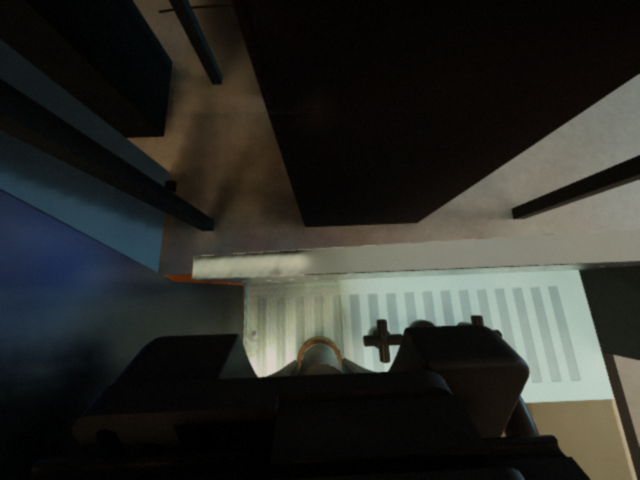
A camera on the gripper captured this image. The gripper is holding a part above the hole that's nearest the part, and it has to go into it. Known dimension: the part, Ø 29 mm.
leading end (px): (319, 362)
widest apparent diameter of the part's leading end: 38 px
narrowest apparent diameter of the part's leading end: 34 px
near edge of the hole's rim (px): (319, 343)
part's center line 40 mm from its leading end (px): (320, 373)
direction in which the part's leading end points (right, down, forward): [-0.01, 0.32, 0.95]
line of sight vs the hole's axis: 16°

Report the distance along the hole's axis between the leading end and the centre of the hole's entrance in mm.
Hard to tell at this size: roughly 0 to 12 mm. A closer look would settle it.
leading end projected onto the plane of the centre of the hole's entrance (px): (319, 360)
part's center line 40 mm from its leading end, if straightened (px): (319, 381)
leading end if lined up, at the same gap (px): (319, 365)

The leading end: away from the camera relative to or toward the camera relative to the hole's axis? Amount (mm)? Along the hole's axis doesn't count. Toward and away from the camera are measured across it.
toward, 2.5 mm

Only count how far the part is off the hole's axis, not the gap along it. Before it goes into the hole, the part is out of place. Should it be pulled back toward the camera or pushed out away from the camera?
Pushed out

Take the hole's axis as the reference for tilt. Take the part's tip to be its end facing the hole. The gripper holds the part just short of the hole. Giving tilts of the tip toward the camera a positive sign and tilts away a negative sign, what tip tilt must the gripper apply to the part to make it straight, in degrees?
+6°

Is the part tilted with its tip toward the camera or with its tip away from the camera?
It's tilted 6° with its tip away from the camera.

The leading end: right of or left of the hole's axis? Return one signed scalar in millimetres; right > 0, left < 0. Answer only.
0.0
